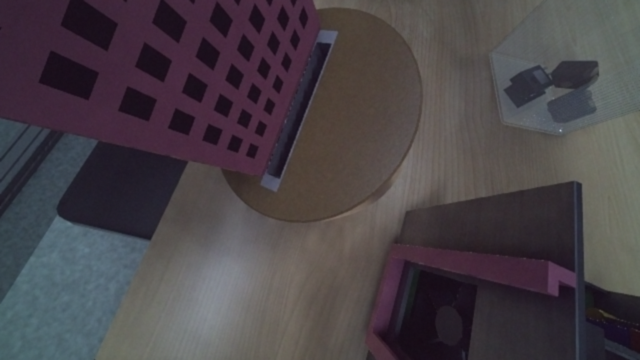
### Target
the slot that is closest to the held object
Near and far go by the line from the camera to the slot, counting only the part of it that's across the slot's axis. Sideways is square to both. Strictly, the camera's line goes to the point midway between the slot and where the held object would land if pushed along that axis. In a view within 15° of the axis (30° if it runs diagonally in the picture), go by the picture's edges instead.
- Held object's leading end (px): (288, 101)
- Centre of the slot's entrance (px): (298, 109)
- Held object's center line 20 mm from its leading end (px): (251, 62)
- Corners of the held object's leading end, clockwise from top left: (311, 29), (321, 29), (265, 175), (256, 171)
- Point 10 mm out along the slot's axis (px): (286, 96)
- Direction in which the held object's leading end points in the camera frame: [0.31, 0.12, 0.94]
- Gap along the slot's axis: 10.3 mm
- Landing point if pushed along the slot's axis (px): (300, 114)
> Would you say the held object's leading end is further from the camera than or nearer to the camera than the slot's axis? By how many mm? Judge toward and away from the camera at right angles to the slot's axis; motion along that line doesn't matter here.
2.5 mm nearer
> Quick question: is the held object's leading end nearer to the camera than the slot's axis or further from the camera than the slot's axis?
Nearer
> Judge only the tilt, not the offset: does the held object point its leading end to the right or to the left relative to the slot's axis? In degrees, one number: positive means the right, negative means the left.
0
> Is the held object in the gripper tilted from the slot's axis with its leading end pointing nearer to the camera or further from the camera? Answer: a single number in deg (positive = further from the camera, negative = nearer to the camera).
1
